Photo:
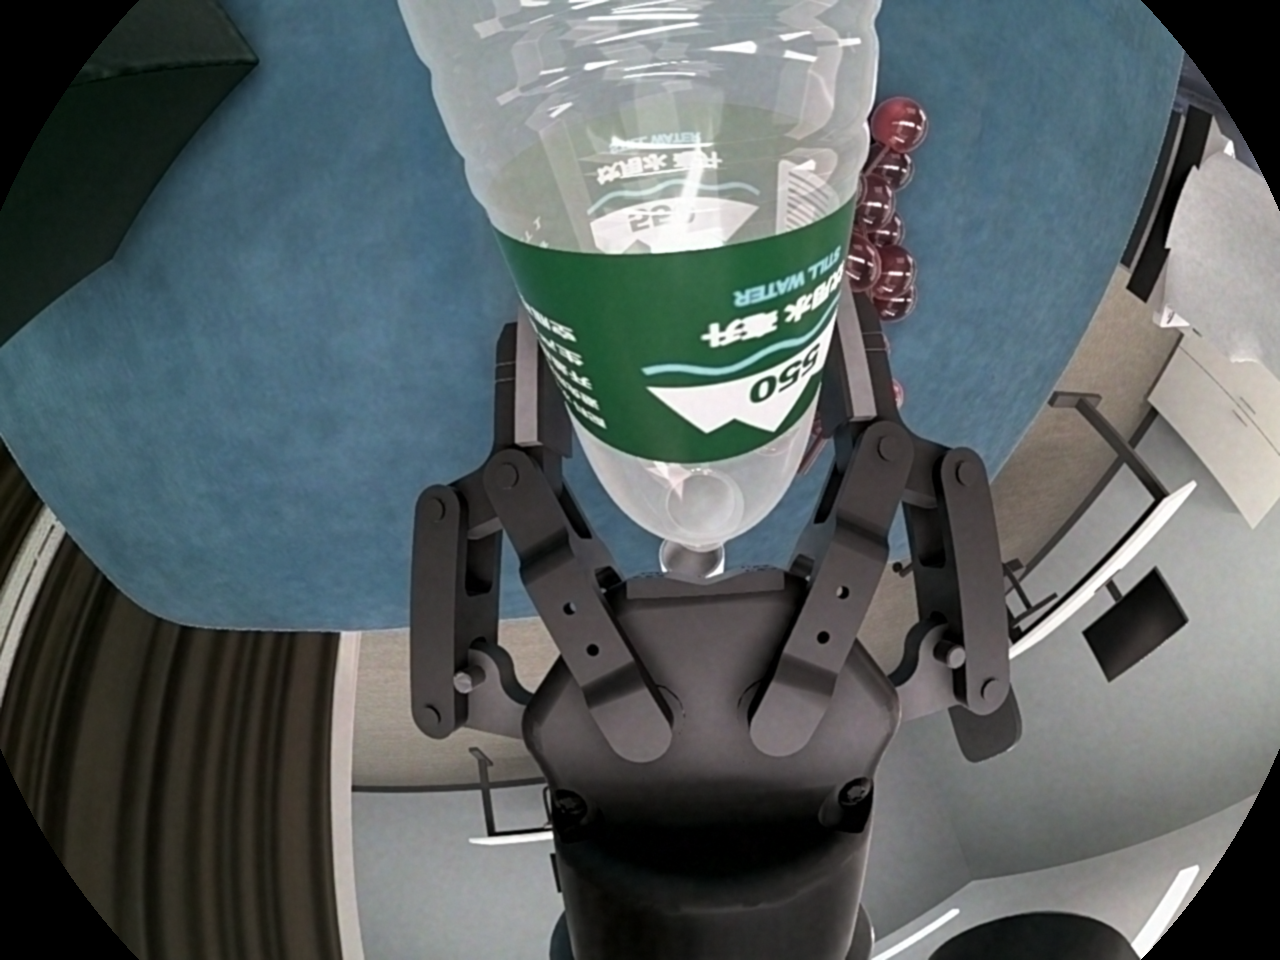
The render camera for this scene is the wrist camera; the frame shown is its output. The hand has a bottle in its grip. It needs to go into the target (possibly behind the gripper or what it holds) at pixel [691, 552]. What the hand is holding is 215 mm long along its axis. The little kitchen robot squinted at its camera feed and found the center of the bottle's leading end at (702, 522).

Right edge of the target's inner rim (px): (719, 550)
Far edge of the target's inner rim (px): (690, 529)
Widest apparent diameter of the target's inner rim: 56 px
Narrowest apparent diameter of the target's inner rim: 47 px
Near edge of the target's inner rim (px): (693, 577)
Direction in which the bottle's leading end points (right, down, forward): [0.14, 0.48, 0.87]
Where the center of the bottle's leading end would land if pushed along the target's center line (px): (704, 565)
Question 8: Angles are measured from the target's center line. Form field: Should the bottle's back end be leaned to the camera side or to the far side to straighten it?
The back end should be leaned 12.5° to the far side.
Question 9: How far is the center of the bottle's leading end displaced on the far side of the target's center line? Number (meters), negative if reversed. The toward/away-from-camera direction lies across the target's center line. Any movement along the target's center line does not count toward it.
-0.0080
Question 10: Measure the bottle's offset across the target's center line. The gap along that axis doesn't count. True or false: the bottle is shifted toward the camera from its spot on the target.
True
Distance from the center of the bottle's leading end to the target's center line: 0.0099 m
